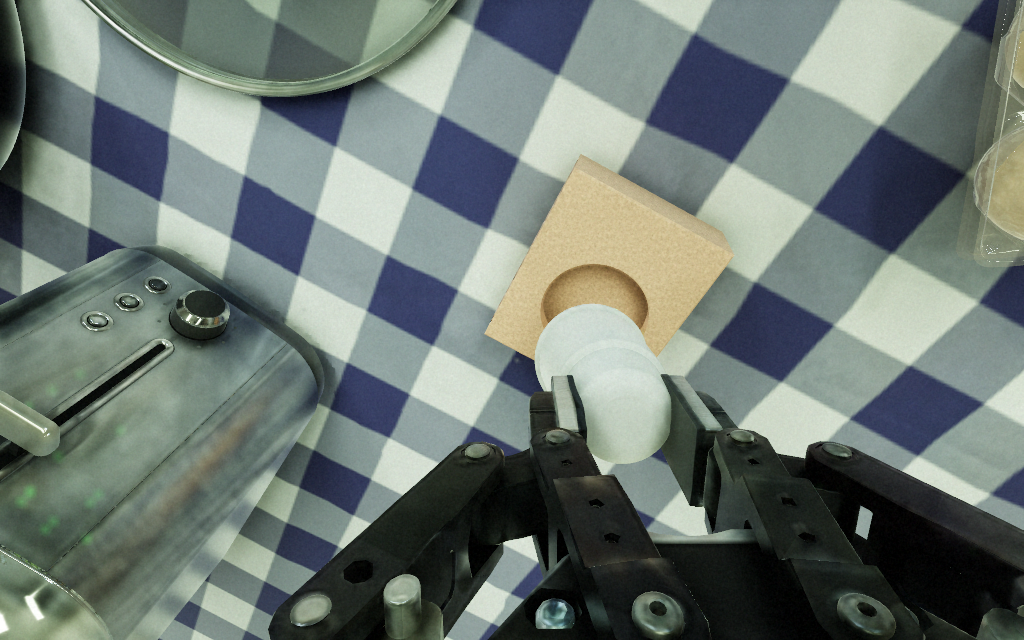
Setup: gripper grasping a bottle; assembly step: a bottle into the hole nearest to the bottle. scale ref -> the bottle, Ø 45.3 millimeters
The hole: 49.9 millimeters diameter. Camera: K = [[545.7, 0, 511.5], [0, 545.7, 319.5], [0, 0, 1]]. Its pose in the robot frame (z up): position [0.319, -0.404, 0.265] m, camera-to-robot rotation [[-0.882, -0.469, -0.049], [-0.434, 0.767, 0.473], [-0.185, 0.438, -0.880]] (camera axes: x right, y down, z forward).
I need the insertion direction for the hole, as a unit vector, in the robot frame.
[0.00, 0.00, -1.00]

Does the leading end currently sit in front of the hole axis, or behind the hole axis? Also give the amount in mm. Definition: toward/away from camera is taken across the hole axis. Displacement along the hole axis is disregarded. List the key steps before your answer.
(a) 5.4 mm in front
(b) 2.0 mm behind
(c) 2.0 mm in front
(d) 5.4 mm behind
Leading end at (590, 358), hole at (593, 314)
Gap along the axis ≈ 37.3 mm
Pushed straight in, it lands at (595, 318)
Its miss has a component of 3.8 px away from the viewer
Scale that way ≈ 1.94 px/mm
Offset = 3.8 / 1.94 = 2.0 mm
Answer: b

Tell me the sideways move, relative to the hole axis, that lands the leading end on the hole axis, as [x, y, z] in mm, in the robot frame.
[1.6, -1.4, 0.0]

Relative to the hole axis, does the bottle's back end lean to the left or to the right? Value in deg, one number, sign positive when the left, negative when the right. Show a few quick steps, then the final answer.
Leading end at (590, 358)
50 mm back along its center line: (612, 397)
If it were straight, that would be at (581, 435)
The difference has a component of 25.9 px to the right
At about 3.17 px/mm, that's 25.9 / 3.17 = 8.2 mm
Its back end leans asin(8.2 / 50) = 9° that way, so its leading end points to the left
Answer: -9

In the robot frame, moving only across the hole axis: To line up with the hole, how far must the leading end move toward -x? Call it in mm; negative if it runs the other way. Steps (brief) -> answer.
Move to the right ≈ -0.9 mm, along [-0.91, -0.41, 0.00]
Move away from the viewer ≈ -2.0 mm, along [-0.41, 0.91, 0.00]
x: -0.9 × -0.91 + -2.0 × -0.41 = 1.6 mm
Answer: -1.6

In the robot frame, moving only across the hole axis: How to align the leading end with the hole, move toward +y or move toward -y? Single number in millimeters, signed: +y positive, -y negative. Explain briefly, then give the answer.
Move to the right ≈ -0.9 mm, along [-0.91, -0.41, 0.00]
Move away from the viewer ≈ -2.0 mm, along [-0.41, 0.91, 0.00]
y: -0.9 × -0.41 + -2.0 × 0.91 = -1.5 mm
Answer: -1.5

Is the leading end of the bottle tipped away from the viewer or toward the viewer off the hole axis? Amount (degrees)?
Away, 17°

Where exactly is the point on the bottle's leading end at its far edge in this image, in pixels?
(586, 412)

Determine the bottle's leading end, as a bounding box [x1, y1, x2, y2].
[534, 303, 646, 412]

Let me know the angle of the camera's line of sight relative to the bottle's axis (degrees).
16°

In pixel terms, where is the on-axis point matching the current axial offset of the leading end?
(588, 354)
